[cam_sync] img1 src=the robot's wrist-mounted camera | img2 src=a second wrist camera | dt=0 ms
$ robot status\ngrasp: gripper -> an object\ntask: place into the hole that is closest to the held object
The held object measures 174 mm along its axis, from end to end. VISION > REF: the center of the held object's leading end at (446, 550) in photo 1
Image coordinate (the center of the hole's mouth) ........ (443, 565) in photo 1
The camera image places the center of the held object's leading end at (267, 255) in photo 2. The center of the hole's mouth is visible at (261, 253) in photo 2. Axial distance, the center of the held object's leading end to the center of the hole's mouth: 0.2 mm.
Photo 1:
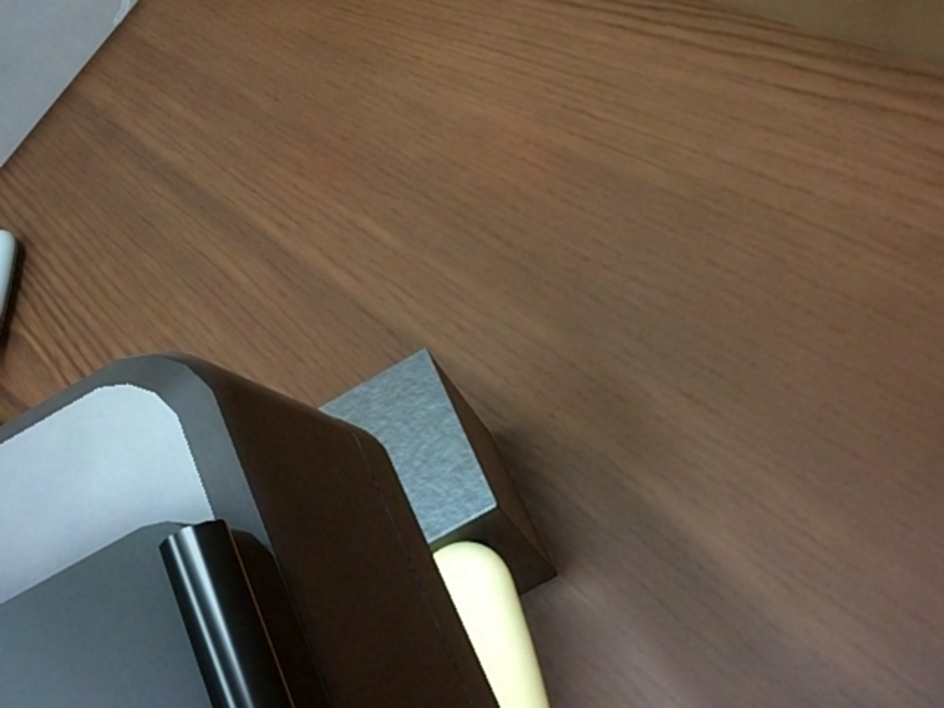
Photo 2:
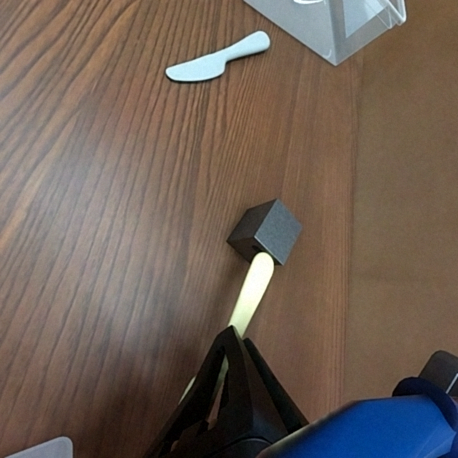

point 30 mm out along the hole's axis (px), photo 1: (493, 692)
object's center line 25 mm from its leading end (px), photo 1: (479, 650)
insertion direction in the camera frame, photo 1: [-0.35, -0.71, 0.61]
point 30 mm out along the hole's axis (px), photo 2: (245, 281)
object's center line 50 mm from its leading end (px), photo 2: (246, 306)
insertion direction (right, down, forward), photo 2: [0.51, -0.74, 0.43]
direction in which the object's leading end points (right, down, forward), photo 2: [0.43, -0.70, 0.57]
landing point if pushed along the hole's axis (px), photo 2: (267, 255)
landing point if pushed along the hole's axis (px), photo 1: (446, 550)
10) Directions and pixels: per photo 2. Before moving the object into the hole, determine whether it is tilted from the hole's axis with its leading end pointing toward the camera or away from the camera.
away
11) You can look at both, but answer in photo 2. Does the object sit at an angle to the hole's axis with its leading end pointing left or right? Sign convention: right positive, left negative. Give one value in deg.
-4
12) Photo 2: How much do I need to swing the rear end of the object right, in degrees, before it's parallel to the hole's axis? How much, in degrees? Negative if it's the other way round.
-4
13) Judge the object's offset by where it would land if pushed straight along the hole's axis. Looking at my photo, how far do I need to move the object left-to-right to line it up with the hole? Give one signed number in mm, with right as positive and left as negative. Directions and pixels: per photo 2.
-6 mm
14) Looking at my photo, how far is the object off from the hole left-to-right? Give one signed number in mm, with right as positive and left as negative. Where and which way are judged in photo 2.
+6 mm
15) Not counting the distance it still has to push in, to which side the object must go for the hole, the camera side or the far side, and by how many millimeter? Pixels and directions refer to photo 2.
To the far side, 3 mm.
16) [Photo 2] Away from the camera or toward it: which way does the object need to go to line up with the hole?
away
